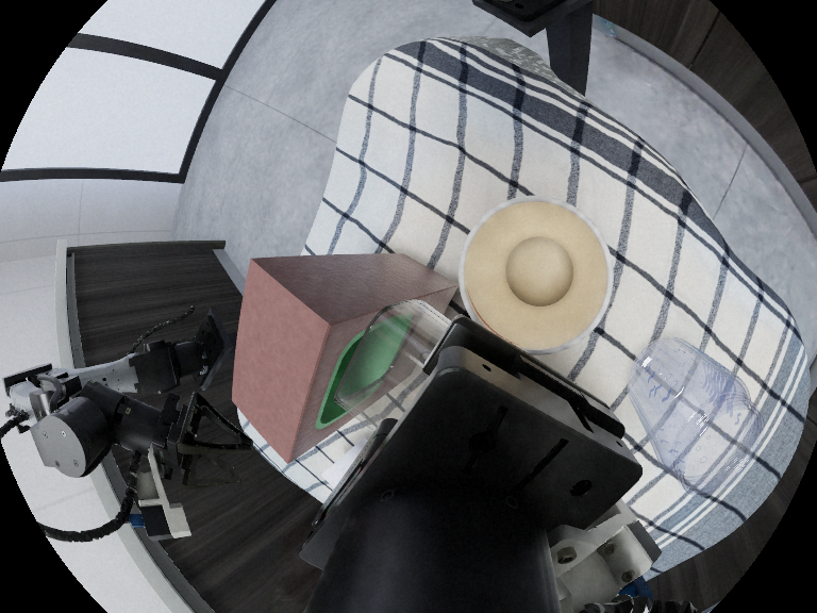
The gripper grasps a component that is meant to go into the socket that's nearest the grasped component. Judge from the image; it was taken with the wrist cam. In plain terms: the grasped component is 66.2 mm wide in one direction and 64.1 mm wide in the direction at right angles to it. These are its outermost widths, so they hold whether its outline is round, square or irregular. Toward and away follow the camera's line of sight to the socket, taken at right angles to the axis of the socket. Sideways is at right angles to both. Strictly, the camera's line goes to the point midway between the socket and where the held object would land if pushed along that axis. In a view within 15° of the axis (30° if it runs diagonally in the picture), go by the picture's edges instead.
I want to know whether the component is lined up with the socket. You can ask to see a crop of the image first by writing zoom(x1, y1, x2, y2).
zoom(250, 190, 530, 470)
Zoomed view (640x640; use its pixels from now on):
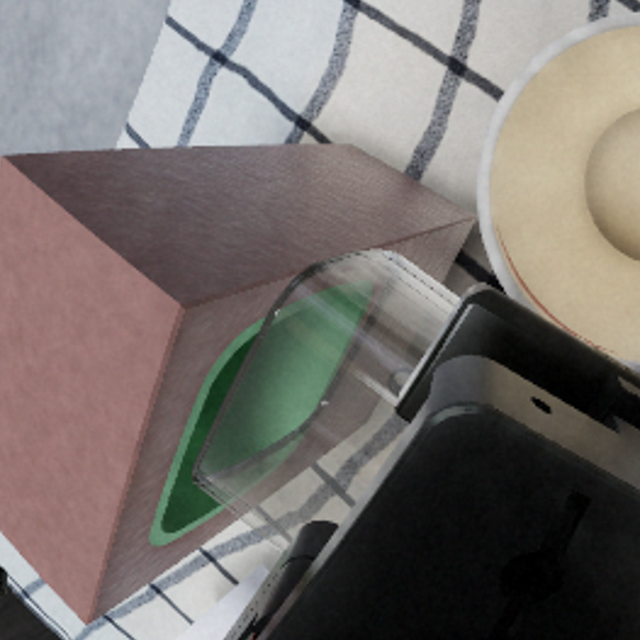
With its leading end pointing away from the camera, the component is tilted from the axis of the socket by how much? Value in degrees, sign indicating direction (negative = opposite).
0
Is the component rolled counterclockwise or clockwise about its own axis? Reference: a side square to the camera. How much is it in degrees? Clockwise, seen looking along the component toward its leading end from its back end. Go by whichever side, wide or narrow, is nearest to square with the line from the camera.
26° counterclockwise
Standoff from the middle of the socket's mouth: 3 mm
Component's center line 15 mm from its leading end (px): (350, 399)
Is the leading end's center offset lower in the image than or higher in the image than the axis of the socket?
Higher
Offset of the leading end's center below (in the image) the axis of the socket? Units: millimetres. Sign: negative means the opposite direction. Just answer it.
-15
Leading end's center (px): (302, 364)
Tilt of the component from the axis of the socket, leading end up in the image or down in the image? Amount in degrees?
1° up
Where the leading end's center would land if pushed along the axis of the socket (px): (292, 356)
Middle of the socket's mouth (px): (266, 413)
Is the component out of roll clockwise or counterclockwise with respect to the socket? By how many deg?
7° clockwise
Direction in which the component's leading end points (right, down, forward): [-0.79, -0.53, 0.32]
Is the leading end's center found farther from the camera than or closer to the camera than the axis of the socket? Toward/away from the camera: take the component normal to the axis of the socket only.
Closer
